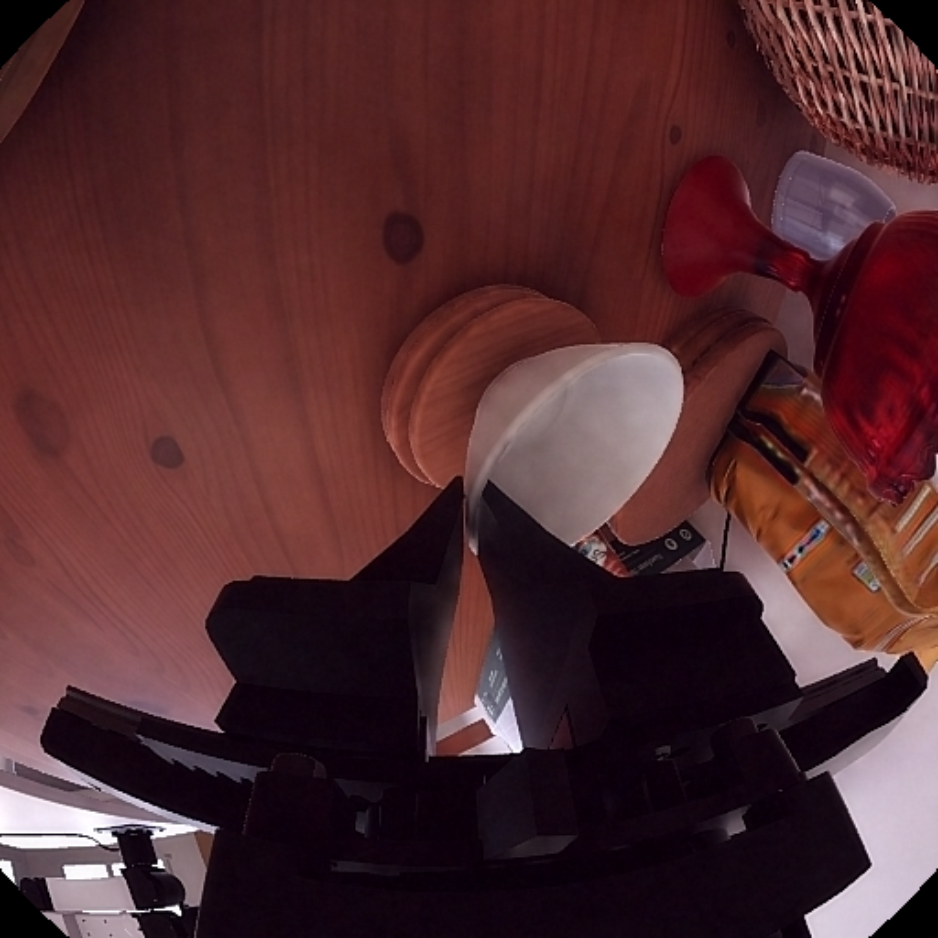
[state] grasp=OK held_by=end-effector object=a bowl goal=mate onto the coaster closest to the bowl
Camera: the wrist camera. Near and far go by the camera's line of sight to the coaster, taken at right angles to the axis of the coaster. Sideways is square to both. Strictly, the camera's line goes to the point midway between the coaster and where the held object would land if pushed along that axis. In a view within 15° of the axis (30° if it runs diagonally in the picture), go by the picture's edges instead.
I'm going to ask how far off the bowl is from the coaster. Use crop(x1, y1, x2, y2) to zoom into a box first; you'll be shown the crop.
crop(280, 180, 660, 560)
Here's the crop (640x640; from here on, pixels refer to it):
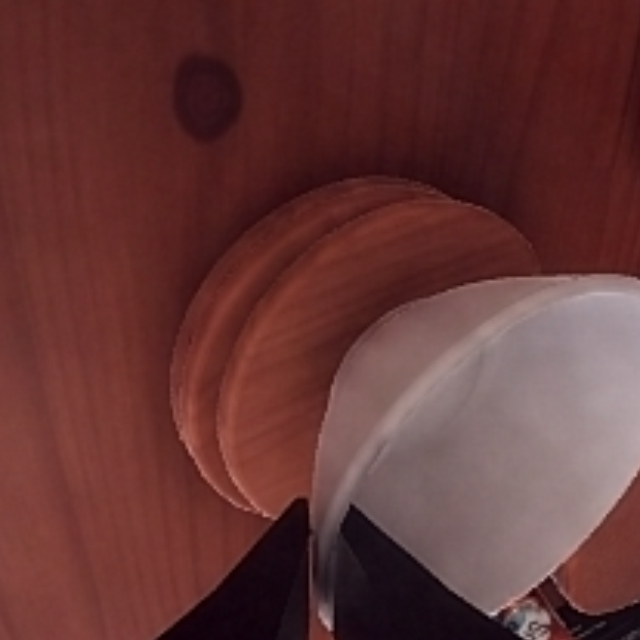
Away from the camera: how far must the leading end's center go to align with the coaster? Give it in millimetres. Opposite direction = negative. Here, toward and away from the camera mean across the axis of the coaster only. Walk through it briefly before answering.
Leading end at [409, 378], coaster at [406, 388]
Gap along the axis ≈ 4.3 mm
Pushed straight on, it lands at [398, 367]
Its miss has a component of 20.4 px towards the camera
Scale that way ≈ 2.9 px/mm
Offset = 20.4 / 2.9 = 7.0 mm
So: 7.0
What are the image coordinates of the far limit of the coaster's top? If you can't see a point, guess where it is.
[479, 458]
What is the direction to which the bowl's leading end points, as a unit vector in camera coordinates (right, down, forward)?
[-0.49, -0.63, 0.61]
